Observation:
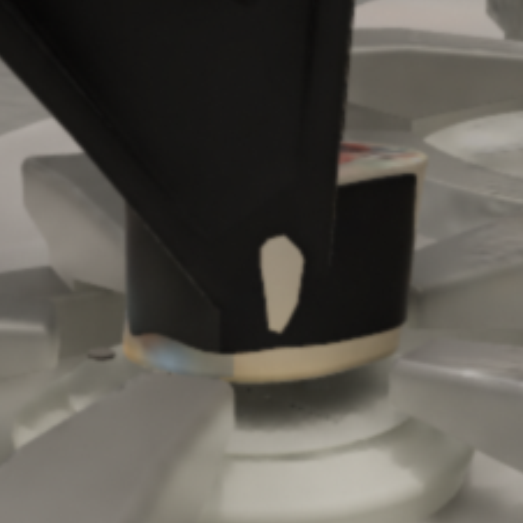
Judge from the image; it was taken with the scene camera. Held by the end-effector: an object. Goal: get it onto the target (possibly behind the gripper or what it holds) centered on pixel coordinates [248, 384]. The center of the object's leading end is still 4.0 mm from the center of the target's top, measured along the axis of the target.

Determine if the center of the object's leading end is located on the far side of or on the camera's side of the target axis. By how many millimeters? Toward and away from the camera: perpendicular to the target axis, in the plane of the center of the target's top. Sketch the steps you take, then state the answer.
Lower end at (262, 355), target at (248, 384)
Gap along the axis ≈ 4.0 mm
Pushed straight on, it lands at (263, 387)
Its miss has a component of 3.2 px towards the camera
Scale that way ≈ 2.94 px/mm
Offset = 3.2 / 2.94 = 1.1 mm
So: camera's side, 1.1 mm

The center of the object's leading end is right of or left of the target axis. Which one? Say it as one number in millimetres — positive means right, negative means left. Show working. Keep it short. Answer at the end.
Lower end at (262, 355), target at (248, 384)
Gap along the axis ≈ 4.0 mm
Pushed straight on, it lands at (263, 387)
Its miss has a component of 15.1 px right
Scale that way ≈ 8.41 px/mm
Offset = 15.1 / 8.41 = 1.8 mm
So: 1.8

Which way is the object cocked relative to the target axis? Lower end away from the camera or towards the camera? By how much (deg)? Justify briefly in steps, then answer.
If it were straight, the object would be seen about 70° from end-on
It's seen about 78° from end-on
Its top leans 78 - 70 = 8° away from the camera, so its lower end points towards the camera
So: towards, 8°

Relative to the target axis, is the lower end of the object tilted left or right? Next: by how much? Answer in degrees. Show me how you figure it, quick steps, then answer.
Lower end at (262, 355)
10 mm back along its center line: (257, 271)
If it were straight, that would be at (262, 274)
The difference has a component of 4.3 px left
At about 8.61 px/mm, that's 4.3 / 8.61 = 0.5 mm
Its top leans asin(0.5 / 10) = 3° that way, so its lower end points right
So: right, 3°

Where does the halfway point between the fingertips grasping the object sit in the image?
(294, 281)

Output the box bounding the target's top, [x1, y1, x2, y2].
[66, 325, 426, 451]

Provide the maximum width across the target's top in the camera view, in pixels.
360 px

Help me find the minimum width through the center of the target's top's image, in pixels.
126 px

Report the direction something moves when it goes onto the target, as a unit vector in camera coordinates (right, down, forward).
[-0.05, 0.89, 0.45]

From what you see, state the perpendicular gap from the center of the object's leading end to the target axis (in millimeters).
2.1 mm
